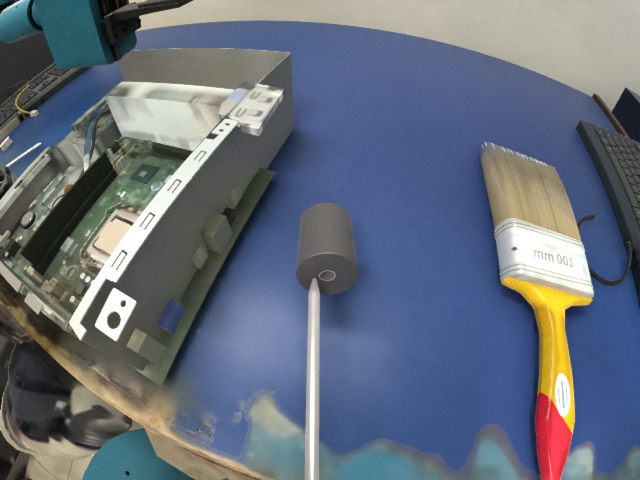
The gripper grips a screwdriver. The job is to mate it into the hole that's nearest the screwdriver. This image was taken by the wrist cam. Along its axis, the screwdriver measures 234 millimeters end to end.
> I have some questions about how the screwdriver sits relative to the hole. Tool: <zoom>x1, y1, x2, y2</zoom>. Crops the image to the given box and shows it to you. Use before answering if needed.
<zoom>260, 250, 360, 350</zoom>
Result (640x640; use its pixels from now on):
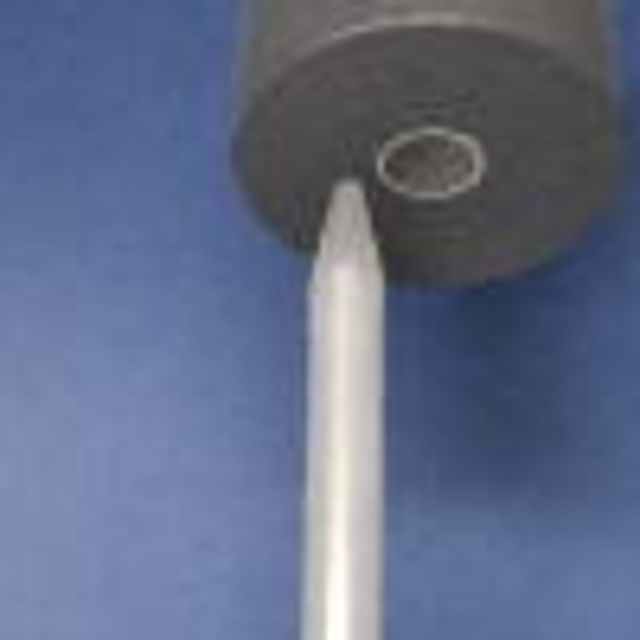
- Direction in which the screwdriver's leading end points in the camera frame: [0.01, -0.72, 0.69]
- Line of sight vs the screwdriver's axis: 53°
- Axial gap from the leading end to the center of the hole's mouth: 2.9 mm
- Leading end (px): (348, 184)
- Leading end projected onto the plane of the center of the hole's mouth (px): (349, 160)
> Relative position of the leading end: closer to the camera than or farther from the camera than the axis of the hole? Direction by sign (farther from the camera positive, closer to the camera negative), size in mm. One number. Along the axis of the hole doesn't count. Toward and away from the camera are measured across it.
-0.6
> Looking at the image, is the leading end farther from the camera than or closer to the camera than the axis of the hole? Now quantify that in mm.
Closer, 0.6 mm
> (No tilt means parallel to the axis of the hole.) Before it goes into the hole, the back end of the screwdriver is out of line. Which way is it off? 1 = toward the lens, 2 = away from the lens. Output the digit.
2
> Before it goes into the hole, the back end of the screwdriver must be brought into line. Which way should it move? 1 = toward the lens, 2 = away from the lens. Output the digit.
1
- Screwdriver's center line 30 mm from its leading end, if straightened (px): (346, 462)
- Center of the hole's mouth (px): (430, 164)
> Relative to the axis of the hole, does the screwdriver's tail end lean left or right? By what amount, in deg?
Left, 1°
